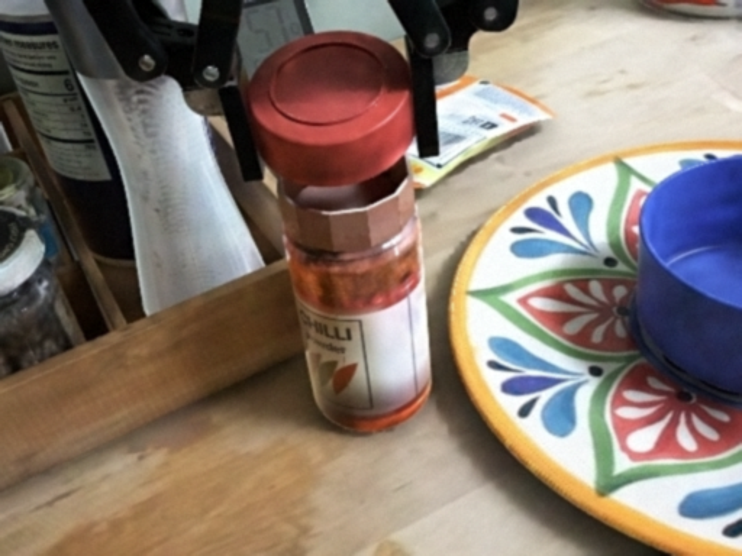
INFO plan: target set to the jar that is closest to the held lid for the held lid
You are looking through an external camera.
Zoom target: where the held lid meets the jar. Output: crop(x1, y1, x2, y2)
crop(210, 0, 490, 280)
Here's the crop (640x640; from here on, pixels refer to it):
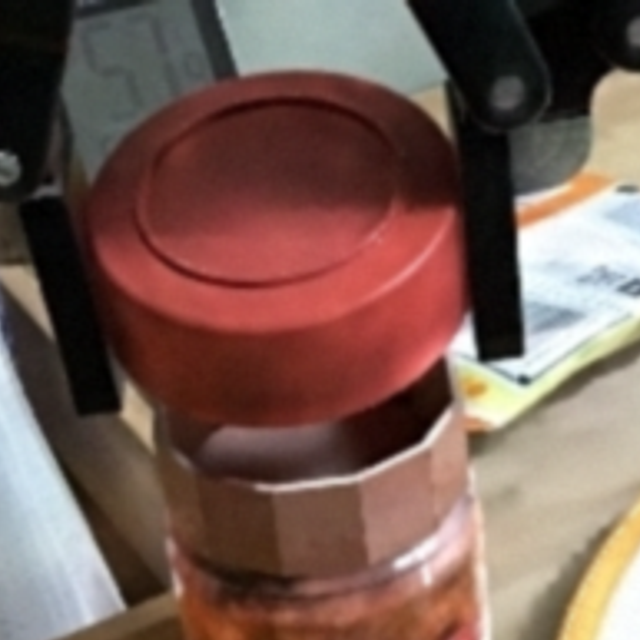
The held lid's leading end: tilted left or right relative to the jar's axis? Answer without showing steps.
right
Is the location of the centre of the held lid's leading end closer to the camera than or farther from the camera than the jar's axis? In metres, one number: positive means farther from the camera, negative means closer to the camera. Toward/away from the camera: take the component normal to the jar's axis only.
+0.001
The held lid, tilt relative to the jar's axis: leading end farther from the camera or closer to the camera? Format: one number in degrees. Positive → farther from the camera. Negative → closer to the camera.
+14
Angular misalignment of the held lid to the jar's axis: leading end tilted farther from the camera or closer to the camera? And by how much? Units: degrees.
14° farther
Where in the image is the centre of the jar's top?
[305, 396]
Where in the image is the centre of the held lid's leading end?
[288, 289]
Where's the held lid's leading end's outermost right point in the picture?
[472, 258]
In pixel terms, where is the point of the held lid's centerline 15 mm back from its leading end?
[273, 214]
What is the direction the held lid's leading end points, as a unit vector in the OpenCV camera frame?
[0.10, 0.58, 0.81]
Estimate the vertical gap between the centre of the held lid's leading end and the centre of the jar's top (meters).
0.019
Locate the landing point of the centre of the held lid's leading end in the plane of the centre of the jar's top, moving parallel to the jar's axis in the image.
[304, 393]
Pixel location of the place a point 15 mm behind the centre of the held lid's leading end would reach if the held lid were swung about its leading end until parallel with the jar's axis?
[274, 200]
